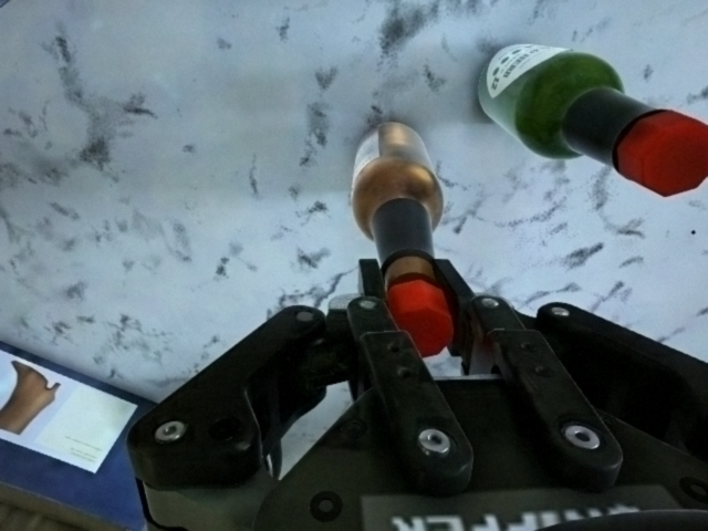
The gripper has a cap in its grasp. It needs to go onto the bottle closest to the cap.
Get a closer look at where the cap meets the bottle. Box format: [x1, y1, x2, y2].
[370, 230, 490, 350]
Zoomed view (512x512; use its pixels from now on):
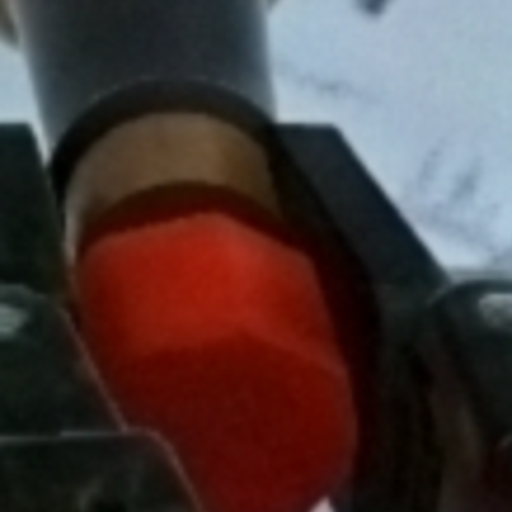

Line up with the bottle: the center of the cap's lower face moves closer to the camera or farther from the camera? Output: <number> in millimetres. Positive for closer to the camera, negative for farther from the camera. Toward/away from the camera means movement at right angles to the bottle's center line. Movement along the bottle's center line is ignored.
-2.1

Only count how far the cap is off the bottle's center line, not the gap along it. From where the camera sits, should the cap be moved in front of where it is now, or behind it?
behind

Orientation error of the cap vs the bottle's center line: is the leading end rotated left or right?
left

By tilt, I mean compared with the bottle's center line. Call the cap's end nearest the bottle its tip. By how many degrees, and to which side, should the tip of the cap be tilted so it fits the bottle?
5.5° to the right

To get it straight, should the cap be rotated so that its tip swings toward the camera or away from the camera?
Away from the camera

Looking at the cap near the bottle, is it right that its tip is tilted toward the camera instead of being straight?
Yes

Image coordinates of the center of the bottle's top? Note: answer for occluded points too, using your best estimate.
[184, 277]

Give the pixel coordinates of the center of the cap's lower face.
[180, 333]

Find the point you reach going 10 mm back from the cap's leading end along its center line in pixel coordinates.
[203, 412]

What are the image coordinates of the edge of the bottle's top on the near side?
[171, 180]

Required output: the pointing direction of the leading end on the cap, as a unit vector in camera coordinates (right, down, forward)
[-0.07, -0.54, 0.84]

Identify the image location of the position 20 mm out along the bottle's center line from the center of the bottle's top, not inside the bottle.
[204, 421]

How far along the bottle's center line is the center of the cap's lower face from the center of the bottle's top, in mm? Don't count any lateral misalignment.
10.9 mm

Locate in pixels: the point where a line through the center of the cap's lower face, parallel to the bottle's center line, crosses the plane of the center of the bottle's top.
[170, 260]

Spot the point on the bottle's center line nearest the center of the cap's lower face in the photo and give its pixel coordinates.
[195, 351]
